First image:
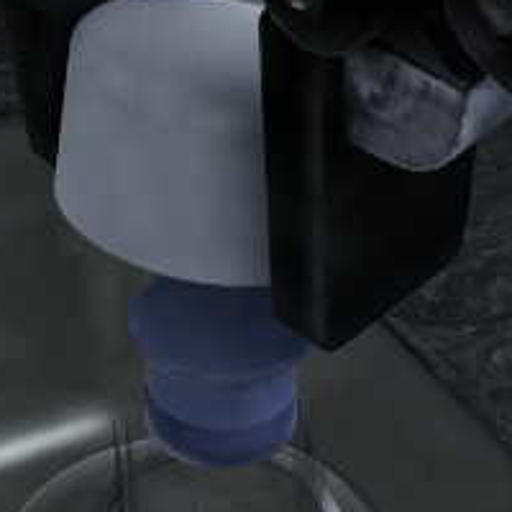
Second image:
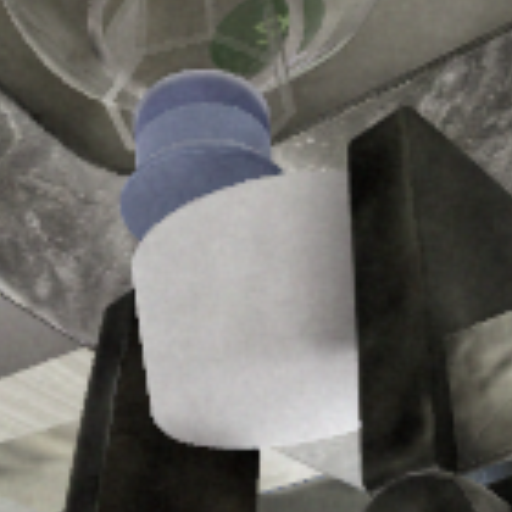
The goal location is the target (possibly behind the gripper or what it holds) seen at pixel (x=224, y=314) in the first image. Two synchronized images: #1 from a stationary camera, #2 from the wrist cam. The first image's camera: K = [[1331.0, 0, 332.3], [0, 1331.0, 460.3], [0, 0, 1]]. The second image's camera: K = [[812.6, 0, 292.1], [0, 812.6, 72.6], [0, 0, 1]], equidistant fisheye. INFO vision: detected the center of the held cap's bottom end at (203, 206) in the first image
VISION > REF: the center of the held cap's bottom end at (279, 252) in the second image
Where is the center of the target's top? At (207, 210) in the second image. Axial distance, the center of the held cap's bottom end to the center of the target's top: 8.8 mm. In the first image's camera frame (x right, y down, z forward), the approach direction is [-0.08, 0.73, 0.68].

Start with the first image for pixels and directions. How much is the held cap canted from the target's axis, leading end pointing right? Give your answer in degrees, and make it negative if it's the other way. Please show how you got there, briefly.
Leading end at (203, 206)
10 mm back along its center line: (217, 122)
If it were straight, that would be at (205, 124)
The difference has a component of 12.7 px right
At about 9.67 px/mm, that's 12.7 / 9.67 = 1.3 mm
Its rear end leans asin(1.3 / 10) = 7° that way, so its leading end points left
=> -7
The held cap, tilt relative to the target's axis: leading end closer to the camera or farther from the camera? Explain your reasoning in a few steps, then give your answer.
If it were straight, the held cap would be seen about 57° from end-on
It's seen about 62° from end-on
Its rear end leans 62 - 57 = 5° farther from the camera, so its leading end points closer to the camera
=> Closer
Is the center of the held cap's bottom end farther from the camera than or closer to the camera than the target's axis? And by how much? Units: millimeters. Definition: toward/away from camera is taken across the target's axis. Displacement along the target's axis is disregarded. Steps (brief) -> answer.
The first image: leading end at (203, 206), target at (224, 314)
The second image: leading end at (279, 252), target at (207, 210)
Let g be the gap along the axis, d the offset away from the first image's camera, and s the offset to the right in the first image
s ≈ -2.6 mm
In the first image it looks 11.5 mm out along the axis: 0.8 g + 0.6 d + 0.01 s = 11.5
In the second image it looks 7.4 mm across the axis (right is positive): 1.0 d + 0.03 s = 7.4
Solving: g = 8.8 mm, d = 7.5 mm
=> 7.5 mm farther
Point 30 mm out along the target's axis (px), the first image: (233, 58)
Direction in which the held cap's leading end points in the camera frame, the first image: [-0.21, 0.76, 0.61]
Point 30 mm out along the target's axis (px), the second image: (226, 450)
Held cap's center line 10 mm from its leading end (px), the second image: (297, 336)
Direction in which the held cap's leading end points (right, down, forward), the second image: [-0.19, -0.75, 0.63]
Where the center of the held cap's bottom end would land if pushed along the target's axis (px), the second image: (270, 190)
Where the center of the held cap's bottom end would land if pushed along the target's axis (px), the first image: (202, 272)
